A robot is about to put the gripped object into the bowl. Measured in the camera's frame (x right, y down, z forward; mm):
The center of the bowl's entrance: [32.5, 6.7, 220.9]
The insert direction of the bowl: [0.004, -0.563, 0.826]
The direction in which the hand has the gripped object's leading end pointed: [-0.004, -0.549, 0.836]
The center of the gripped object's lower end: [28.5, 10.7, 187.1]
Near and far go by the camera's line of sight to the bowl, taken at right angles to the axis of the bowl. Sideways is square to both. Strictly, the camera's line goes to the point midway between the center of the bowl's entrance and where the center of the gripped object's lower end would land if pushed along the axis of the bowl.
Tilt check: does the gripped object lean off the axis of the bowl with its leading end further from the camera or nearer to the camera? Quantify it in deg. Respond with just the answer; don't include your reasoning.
Further, 1°

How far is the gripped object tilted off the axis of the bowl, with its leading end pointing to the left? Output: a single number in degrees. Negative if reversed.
+1

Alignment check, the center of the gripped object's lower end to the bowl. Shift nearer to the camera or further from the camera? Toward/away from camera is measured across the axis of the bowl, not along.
Further
